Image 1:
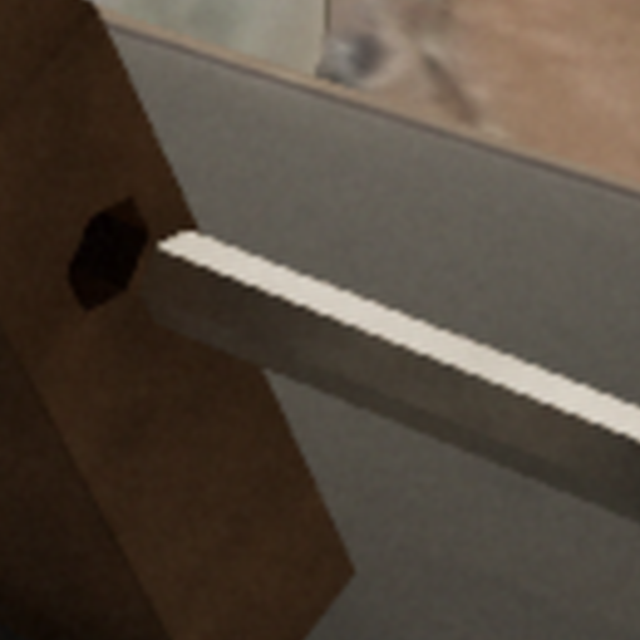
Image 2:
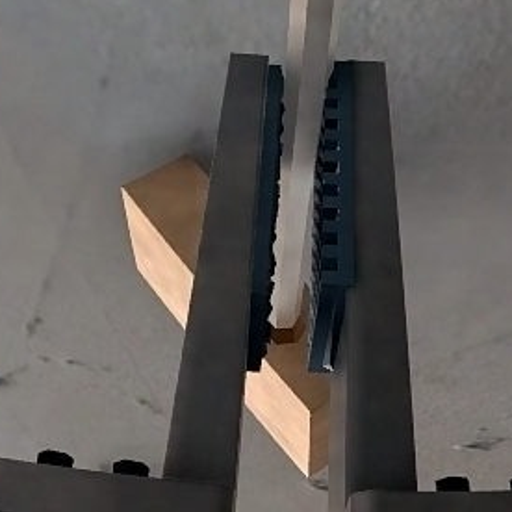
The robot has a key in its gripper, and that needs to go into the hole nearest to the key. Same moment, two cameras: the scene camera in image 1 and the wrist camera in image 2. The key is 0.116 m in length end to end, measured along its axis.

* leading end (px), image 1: [172, 277]
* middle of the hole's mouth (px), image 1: [108, 254]
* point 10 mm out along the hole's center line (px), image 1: [212, 303]
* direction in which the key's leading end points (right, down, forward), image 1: [-0.76, -0.32, 0.57]
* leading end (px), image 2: [282, 315]
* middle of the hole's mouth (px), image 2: [285, 328]
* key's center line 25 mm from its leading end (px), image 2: [288, 253]
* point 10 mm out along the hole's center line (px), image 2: [284, 302]
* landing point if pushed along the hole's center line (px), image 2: [282, 329]
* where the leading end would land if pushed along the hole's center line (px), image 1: [113, 249]
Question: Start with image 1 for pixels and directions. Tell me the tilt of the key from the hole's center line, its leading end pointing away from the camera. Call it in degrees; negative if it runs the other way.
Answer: +5
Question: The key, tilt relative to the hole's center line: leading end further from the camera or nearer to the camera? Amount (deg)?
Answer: further, 5°
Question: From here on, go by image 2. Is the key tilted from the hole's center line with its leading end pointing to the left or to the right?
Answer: left
